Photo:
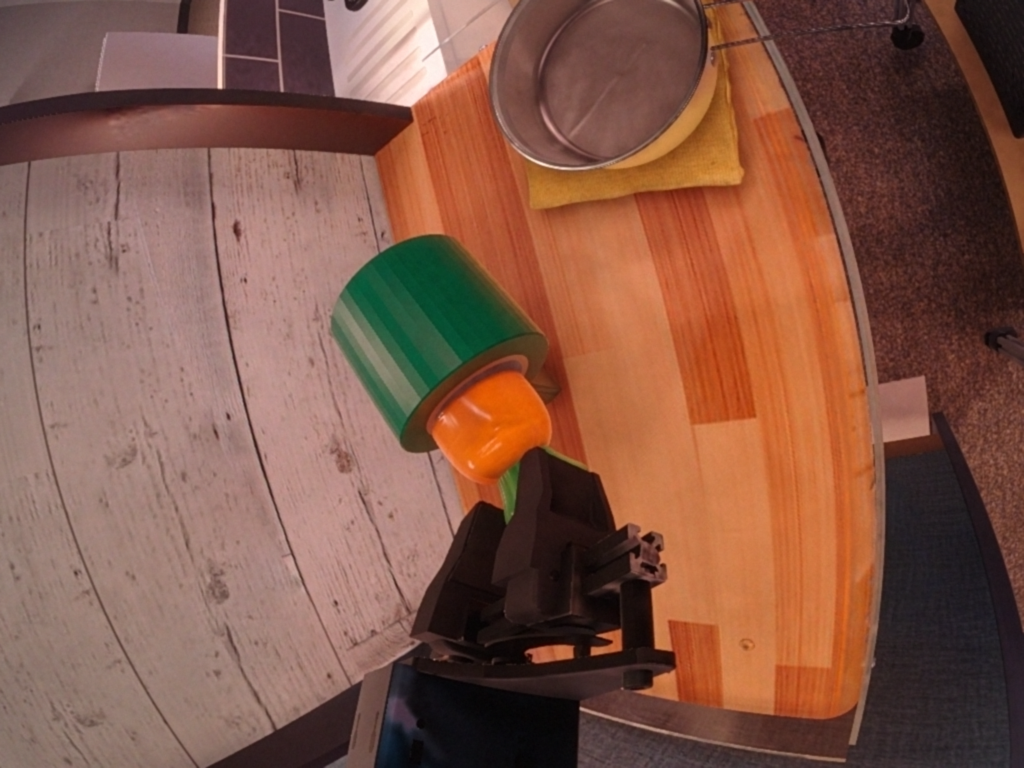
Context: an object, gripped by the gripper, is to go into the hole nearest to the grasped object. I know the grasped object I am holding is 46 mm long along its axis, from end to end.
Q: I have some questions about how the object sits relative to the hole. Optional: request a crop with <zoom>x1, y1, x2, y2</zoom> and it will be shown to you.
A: <zoom>390, 330, 560, 500</zoom>
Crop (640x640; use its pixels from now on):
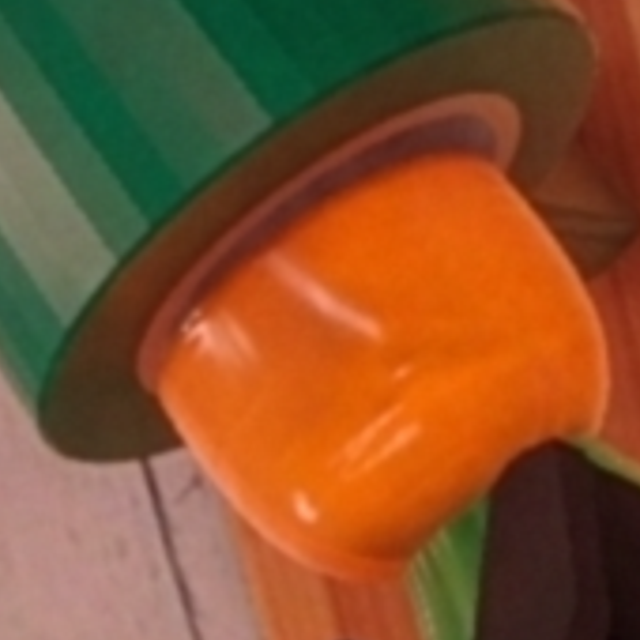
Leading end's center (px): [328, 289]
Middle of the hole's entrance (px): [333, 256]
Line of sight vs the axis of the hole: 71 deg
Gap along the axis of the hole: 3 mm
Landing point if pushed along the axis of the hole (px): [308, 263]
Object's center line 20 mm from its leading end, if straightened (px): [459, 460]
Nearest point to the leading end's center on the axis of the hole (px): [352, 281]
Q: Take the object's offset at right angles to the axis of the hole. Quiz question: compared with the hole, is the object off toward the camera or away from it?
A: Toward it
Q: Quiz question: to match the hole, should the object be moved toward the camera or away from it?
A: Away from it
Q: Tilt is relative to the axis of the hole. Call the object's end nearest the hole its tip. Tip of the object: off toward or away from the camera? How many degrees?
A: Away, 3°
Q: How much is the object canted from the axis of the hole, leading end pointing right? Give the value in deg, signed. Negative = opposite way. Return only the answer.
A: +1
